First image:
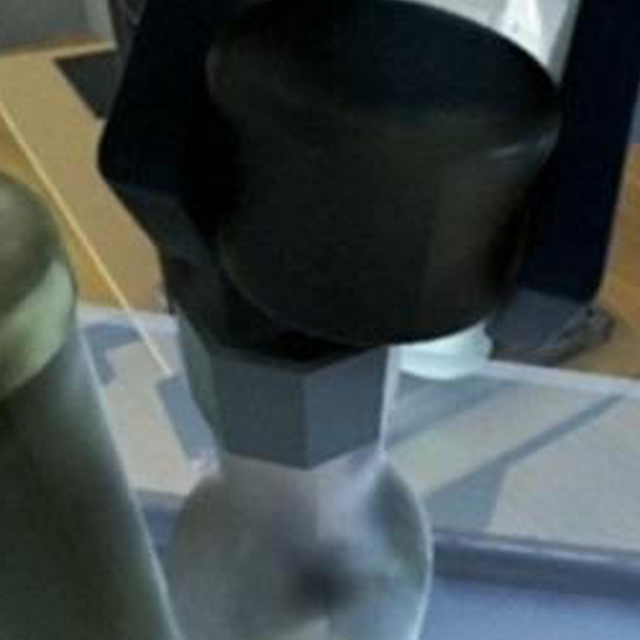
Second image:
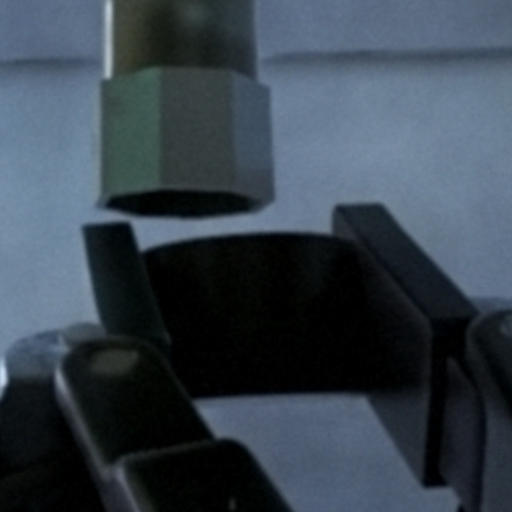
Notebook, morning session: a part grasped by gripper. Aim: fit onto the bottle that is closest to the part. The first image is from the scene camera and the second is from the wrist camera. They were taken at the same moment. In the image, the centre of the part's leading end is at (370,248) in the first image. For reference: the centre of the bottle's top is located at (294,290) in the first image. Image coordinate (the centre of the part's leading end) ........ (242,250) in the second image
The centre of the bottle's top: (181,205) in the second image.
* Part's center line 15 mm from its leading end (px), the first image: (389,112)
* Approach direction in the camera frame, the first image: [-0.12, 0.65, 0.75]
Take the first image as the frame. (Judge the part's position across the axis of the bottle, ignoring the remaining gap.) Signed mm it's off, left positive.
-8 mm
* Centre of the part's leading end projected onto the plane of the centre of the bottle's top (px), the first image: (367,295)
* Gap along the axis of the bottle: 6 mm
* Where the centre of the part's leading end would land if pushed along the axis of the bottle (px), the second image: (240,204)
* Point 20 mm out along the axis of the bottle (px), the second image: (185,352)
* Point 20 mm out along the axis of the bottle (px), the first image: (289,118)
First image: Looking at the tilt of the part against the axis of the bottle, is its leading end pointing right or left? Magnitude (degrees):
3.3 degrees left
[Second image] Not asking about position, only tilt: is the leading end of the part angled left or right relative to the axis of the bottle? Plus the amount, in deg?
3.3 degrees left
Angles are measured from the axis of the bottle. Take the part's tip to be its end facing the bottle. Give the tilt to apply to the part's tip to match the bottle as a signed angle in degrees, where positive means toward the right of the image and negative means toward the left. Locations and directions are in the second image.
+3.3°
